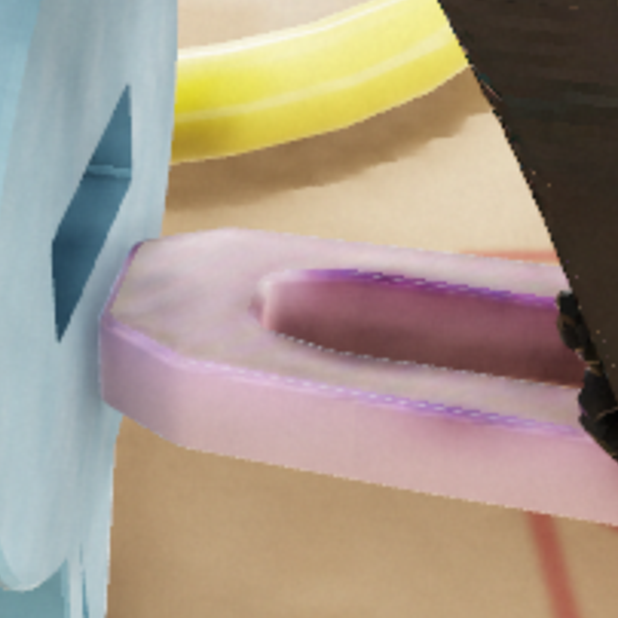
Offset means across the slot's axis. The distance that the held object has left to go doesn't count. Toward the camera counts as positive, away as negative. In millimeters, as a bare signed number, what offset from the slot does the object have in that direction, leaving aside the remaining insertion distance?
-9.3

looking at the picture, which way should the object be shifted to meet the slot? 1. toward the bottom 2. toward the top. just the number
2

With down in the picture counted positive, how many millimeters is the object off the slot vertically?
7.1 mm
